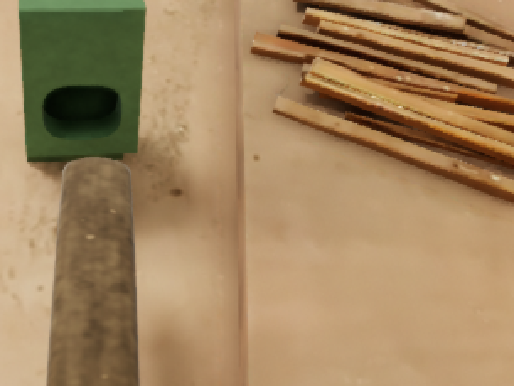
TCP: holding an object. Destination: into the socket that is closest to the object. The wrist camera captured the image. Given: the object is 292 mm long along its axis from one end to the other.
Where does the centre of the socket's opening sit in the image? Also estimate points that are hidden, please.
(82, 113)
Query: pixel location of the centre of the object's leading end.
(96, 173)
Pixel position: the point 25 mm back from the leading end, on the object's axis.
(95, 220)
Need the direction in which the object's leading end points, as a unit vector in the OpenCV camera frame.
[-0.02, -0.69, 0.72]
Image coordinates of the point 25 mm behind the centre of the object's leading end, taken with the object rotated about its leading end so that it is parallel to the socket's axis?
(103, 218)
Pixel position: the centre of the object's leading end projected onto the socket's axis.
(89, 165)
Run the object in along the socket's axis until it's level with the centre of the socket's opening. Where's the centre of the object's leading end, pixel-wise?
(89, 120)
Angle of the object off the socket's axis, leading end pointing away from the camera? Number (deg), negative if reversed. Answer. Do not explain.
-1
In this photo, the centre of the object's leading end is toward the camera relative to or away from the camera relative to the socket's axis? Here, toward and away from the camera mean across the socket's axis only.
Away
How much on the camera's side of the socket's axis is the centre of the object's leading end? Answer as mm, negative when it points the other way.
-3.8
